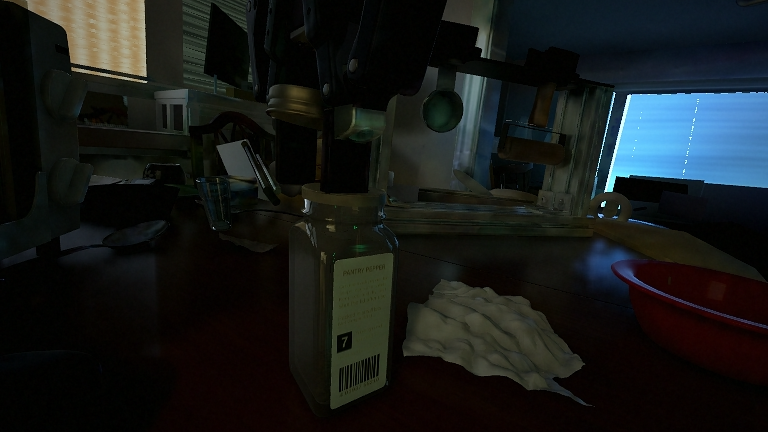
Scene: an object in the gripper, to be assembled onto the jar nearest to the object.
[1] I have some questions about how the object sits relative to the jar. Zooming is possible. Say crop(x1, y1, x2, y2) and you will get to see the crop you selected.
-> crop(160, 0, 440, 280)
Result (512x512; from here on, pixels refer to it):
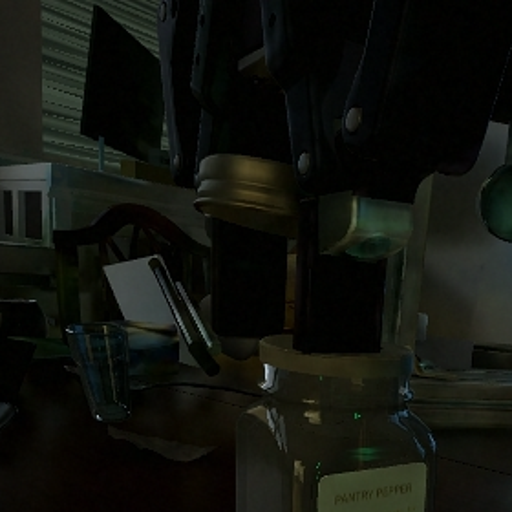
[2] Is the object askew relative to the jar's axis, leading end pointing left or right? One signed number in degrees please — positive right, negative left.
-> -5
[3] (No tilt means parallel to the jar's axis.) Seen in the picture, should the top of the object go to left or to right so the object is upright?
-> left
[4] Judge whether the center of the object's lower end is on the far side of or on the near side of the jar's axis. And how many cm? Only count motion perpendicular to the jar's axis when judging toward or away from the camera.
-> Unclear from this view: somewhere between 0.30 cm to the near side and 1.30 cm to the far side. A closer look or another angle would help.
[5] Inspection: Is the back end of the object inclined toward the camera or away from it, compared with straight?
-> The back end is inclined 4° away from the camera.
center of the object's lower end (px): (283, 228)
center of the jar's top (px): (337, 343)
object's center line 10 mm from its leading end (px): (289, 190)
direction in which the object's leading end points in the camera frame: [-0.18, 0.98, 0.11]
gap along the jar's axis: 2.84 cm
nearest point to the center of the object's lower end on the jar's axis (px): (345, 233)
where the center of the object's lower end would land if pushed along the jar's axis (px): (277, 335)
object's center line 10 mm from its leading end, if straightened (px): (286, 189)
